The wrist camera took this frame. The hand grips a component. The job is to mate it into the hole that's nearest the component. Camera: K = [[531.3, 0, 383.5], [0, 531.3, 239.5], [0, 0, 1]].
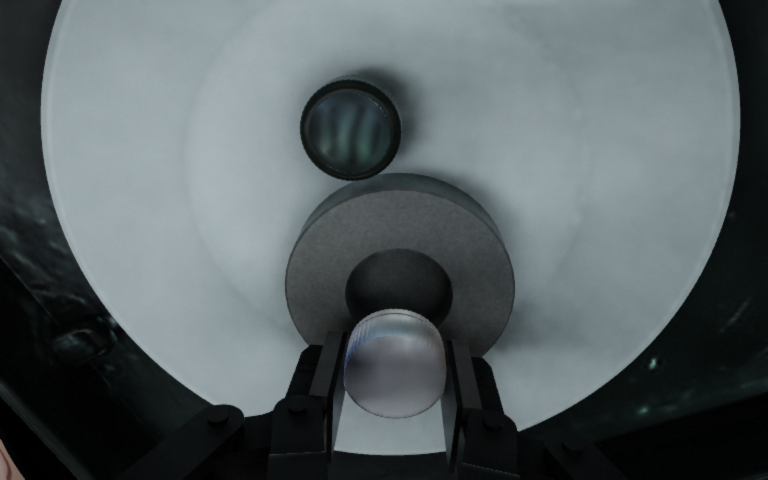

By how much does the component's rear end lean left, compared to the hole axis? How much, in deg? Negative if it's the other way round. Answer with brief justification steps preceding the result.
Leading end at (395, 347)
10 mm back along its center line: (394, 367)
If it were straight, that would be at (395, 366)
The difference has a component of 0.1 px left
At about 3.09 px/mm, that's 0.1 / 3.09 = 0.0 mm
Its rear end leans asin(0.0 / 10) = 0° that way
Answer: 0
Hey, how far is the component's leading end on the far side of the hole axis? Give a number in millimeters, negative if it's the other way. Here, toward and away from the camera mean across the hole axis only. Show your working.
Leading end at (395, 347), hole at (398, 296)
Gap along the axis ≈ 2.9 mm
Pushed straight in, it lands at (395, 342)
Its miss has a component of 46.3 px to the far side
Scale that way ≈ 2.47 px/mm
Offset = 46.3 / 2.47 = 18.7 mm
Answer: +18.7
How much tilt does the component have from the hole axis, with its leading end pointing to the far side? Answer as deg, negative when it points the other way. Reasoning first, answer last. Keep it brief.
If it were straight, the component would be seen about 37° from end-on
It's seen about 37° from end-on
Its rear end leans 37 - 37 = 0°
Answer: 0
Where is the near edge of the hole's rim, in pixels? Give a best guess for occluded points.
(400, 248)
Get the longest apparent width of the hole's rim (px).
108 px
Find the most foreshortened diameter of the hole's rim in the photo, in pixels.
92 px
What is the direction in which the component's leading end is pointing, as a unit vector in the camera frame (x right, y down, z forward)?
[0.05, -0.43, 0.90]
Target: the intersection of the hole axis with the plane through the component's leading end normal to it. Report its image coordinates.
(398, 301)
